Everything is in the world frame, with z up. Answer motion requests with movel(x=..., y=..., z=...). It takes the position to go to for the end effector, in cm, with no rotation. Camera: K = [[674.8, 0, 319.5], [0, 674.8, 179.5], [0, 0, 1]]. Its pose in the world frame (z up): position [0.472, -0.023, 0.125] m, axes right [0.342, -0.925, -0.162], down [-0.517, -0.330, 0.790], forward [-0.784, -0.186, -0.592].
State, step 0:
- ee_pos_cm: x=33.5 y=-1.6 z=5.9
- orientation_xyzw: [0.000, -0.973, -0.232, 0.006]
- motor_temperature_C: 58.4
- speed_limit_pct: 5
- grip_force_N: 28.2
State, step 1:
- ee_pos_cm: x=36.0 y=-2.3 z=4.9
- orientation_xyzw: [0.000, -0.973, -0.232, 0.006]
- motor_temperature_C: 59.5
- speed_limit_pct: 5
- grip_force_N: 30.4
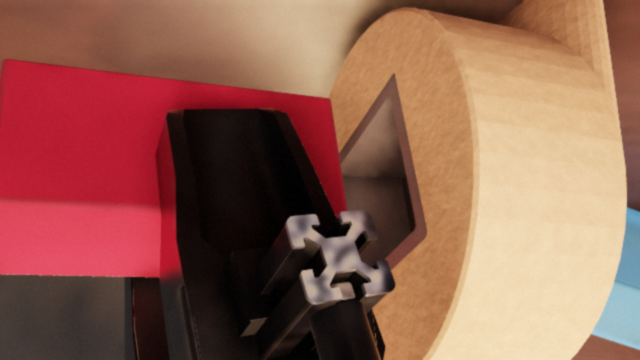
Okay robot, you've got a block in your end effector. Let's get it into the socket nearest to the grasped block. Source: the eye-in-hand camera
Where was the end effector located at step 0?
x=33.5 y=-1.6 z=5.9

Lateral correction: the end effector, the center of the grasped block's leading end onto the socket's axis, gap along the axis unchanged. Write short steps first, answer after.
Now at x=36.0 y=-2.3 z=4.9
Move by x=0.6 y=-0.1 z=0.4
x: 36.0 + 0.6 = 36.6
y: -2.3 - 0.1 = -2.4
z: 4.9 + 0.4 = 5.3
=> movel(x=36.6, y=-2.4, z=5.3)
